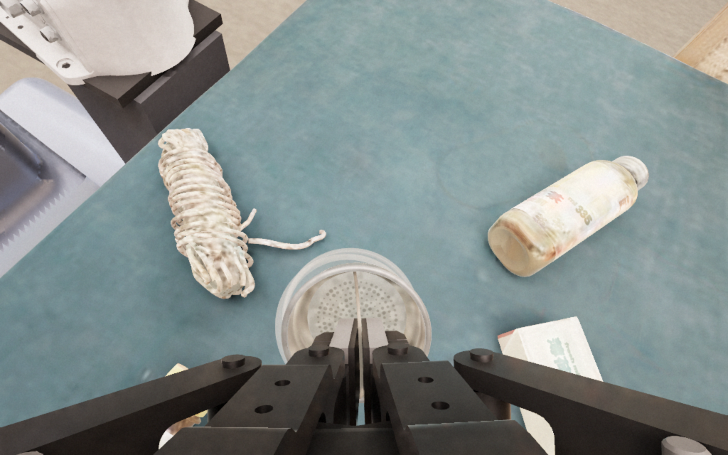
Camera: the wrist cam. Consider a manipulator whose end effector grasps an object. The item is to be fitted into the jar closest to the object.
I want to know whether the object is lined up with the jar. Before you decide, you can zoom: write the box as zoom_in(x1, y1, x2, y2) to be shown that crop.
zoom_in(170, 145, 480, 455)
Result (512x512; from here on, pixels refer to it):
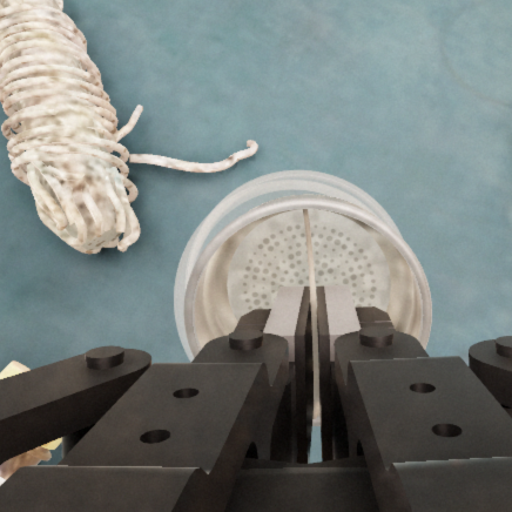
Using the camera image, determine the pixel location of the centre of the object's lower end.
[309, 285]
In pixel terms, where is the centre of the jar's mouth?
[302, 274]
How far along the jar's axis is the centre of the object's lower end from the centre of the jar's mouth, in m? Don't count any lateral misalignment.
Unclear when looking along the axis: probably 0.0070 to 0.0250 m. A look from the side would help.
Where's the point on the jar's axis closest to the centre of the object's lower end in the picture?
[309, 258]
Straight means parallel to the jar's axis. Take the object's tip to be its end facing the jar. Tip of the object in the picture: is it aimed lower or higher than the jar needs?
higher
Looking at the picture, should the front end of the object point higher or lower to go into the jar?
lower
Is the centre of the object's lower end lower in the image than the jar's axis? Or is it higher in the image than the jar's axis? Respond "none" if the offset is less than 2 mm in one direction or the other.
Lower
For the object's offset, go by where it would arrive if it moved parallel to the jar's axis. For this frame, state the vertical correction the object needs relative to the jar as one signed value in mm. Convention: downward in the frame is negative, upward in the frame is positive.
+6.4 mm
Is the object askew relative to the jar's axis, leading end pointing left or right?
Right
